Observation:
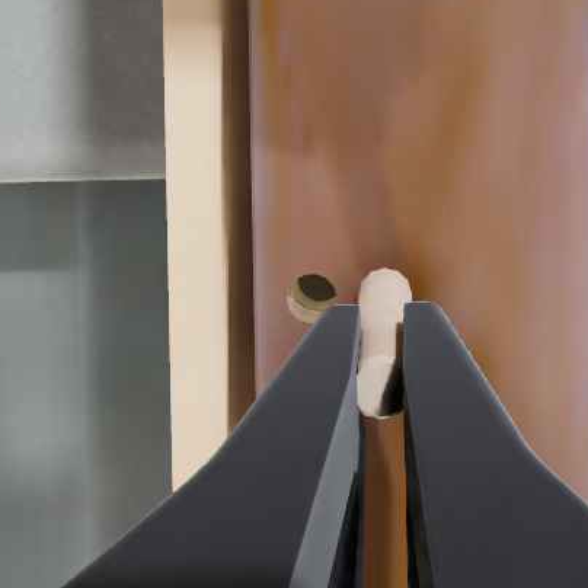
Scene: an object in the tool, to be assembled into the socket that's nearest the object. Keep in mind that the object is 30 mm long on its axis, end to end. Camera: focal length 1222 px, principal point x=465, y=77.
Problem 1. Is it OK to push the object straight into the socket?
No. Tilt the object's rear end 5° up in the image, pivoting on its leading end. Move the object 8.1 mm left and 1.2 mm down in the image. Then guide it straight in.
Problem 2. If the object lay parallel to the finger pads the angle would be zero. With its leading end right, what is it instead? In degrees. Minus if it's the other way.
-1
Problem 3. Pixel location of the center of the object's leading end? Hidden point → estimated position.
x=385, y=292
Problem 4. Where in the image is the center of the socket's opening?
x=311, y=298
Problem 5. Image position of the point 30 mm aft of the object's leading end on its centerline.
x=381, y=389
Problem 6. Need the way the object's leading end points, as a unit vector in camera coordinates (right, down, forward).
[-0.05, -0.10, 0.99]
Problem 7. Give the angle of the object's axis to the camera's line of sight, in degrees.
15°
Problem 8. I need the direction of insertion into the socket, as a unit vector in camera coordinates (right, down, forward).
[-0.04, -0.01, 1.00]
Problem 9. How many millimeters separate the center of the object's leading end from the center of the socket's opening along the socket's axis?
Unclear when looking along the axis: roughly 0 to 10 mm. A look from the side would settle it.
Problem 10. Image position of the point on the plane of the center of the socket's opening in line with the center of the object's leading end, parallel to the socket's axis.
x=385, y=287
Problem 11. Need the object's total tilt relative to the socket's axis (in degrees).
5°
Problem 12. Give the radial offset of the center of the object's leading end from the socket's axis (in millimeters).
8.2 mm
